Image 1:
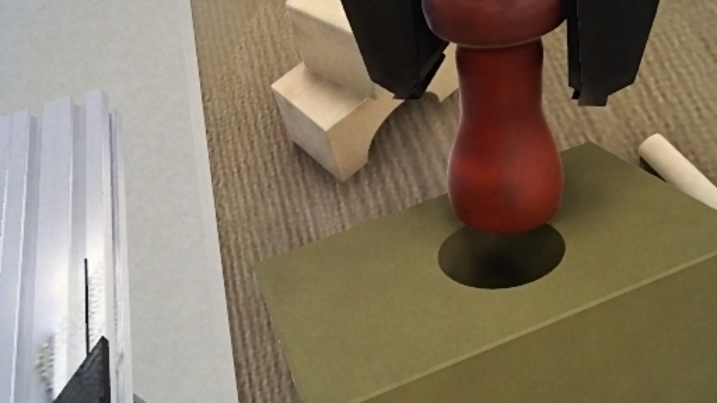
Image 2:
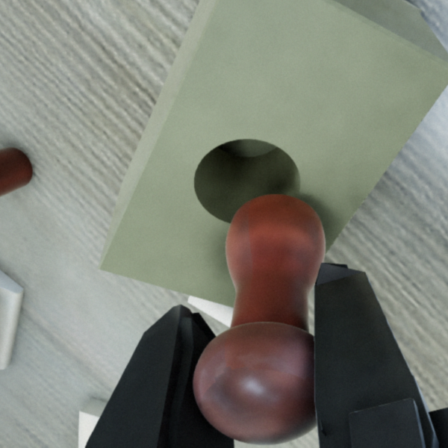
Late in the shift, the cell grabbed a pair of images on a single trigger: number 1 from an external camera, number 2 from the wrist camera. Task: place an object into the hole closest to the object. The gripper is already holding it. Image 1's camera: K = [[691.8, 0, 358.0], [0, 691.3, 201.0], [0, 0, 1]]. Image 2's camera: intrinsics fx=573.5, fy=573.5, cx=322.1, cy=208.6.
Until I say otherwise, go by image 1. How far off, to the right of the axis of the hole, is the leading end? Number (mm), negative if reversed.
2.4
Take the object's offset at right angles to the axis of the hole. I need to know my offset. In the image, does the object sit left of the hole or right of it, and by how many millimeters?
Right of it, 2.4 mm
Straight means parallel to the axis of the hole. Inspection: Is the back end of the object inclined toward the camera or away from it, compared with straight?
The back end is inclined 3° toward the camera.
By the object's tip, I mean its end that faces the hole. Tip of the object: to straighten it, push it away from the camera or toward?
Toward
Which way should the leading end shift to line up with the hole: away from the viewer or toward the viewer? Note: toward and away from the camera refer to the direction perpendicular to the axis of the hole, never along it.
Toward
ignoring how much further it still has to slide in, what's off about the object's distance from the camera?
it's too far
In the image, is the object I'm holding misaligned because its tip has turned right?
No
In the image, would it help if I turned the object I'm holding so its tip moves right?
Yes
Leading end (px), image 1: [505, 203]
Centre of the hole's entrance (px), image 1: [500, 250]
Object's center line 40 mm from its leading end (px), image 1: [497, 32]
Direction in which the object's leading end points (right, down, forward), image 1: [0.15, 0.83, 0.54]
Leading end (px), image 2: [277, 229]
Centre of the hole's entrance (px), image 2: [247, 184]
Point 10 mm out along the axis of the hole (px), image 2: [248, 209]
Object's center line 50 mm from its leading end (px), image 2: [265, 395]
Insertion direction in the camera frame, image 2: [-0.11, -0.61, 0.79]
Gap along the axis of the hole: 2.3 mm
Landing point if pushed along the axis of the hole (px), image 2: [276, 223]
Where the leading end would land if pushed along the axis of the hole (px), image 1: [506, 212]
